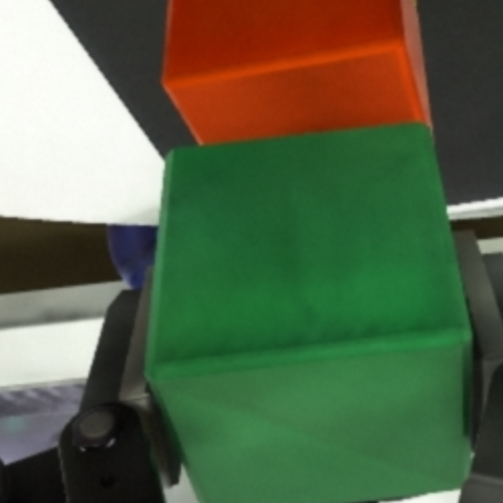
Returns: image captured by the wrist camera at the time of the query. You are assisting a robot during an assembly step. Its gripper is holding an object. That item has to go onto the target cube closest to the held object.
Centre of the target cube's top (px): [309, 134]
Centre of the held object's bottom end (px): [312, 216]
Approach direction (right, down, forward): [-0.08, -0.81, 0.59]
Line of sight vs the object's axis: 47.9°
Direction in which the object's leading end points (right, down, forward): [-0.10, -0.66, 0.74]
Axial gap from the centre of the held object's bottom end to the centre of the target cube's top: 20.2 mm
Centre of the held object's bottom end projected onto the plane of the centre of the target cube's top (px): [309, 135]
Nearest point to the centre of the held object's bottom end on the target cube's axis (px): [312, 215]
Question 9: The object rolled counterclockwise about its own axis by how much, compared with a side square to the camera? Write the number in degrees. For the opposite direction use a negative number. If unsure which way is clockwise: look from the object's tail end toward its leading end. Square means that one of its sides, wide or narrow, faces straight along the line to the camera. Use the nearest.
4.1
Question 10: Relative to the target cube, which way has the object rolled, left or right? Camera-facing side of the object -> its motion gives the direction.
Right
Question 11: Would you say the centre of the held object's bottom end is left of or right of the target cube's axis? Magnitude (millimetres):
0.0 mm
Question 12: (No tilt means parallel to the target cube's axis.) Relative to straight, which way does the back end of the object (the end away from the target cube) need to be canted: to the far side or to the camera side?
Far side
